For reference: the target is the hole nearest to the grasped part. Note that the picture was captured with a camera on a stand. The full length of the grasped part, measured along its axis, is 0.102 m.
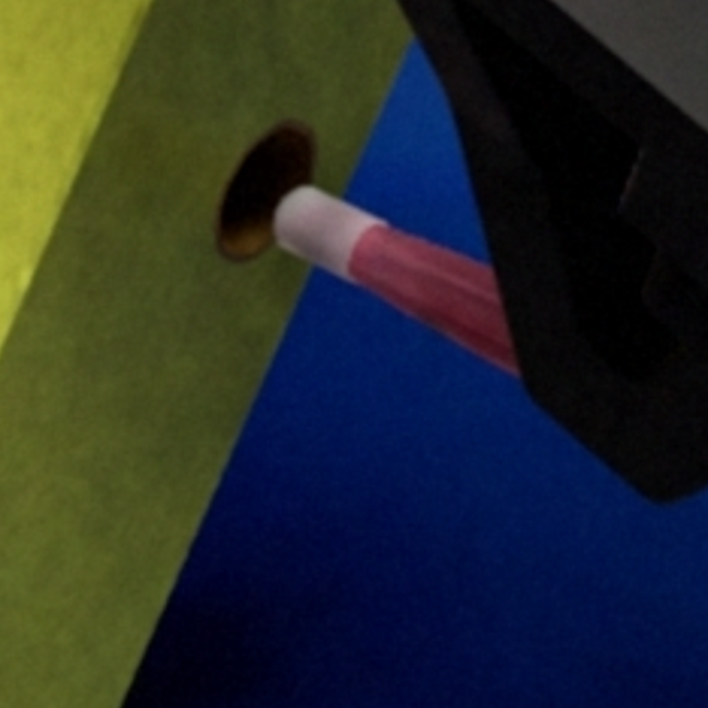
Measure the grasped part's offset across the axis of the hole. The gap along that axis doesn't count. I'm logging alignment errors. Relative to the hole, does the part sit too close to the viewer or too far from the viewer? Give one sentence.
It sits too far from the viewer.
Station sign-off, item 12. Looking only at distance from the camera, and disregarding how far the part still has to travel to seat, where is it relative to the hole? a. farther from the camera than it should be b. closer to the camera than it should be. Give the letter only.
a
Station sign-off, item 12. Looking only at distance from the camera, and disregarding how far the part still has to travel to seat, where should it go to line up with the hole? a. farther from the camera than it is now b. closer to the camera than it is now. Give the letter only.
b
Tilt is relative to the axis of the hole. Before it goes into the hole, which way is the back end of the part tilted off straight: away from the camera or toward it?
The back end is tilted 4° toward the camera.
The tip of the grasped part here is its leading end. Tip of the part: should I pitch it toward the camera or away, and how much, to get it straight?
Toward, 4°
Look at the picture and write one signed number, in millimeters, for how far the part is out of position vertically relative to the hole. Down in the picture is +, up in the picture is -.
+0.6 mm
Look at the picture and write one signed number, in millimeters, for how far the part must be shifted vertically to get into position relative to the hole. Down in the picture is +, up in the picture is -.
-0.6 mm
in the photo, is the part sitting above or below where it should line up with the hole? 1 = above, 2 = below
2
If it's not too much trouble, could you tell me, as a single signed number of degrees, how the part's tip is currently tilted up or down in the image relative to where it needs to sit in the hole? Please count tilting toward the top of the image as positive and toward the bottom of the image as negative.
-2°
